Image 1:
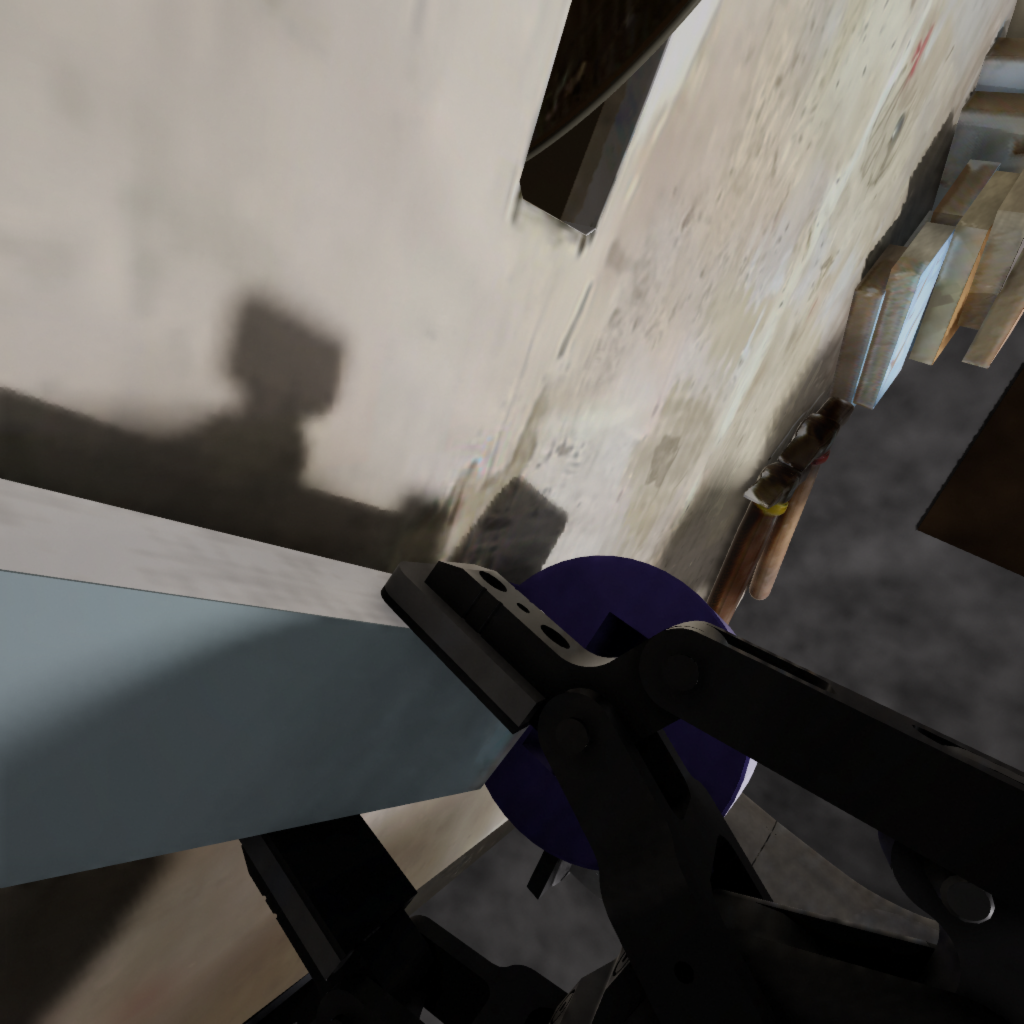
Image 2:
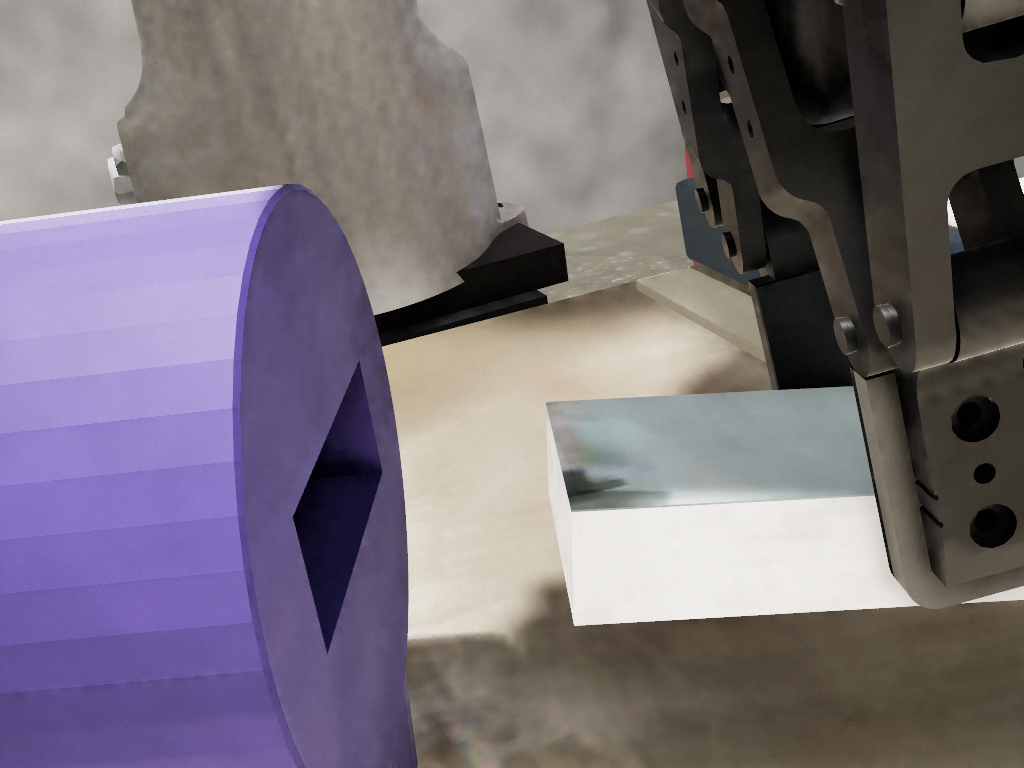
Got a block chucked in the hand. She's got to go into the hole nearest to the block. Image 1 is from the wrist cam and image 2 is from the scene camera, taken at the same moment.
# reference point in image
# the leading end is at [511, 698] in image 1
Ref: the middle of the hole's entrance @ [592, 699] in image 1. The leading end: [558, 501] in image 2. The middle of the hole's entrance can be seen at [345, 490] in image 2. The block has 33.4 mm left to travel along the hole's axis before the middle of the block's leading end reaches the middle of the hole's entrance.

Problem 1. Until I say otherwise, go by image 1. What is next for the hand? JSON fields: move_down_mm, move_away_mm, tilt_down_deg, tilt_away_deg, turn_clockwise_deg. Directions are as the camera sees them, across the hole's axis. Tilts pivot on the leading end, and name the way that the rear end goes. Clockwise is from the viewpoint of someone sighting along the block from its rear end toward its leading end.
{"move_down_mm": -0.2, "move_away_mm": -13.2, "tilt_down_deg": 0, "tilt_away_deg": -8, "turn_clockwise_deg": -6}
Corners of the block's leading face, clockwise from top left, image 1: [541, 610], [584, 653], [480, 789], [446, 738]
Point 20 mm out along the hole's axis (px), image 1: [570, 699]
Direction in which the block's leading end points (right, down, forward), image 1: [0.57, 0.27, 0.78]
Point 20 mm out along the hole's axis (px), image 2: [467, 478]
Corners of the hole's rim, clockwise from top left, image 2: [359, 360], [382, 472], [327, 654], [292, 516]
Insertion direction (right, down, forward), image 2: [-0.99, 0.11, 0.09]
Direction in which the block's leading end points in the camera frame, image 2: [-1.00, 0.05, -0.03]
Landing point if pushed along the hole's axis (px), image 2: [365, 520]
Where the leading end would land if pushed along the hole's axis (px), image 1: [555, 699]
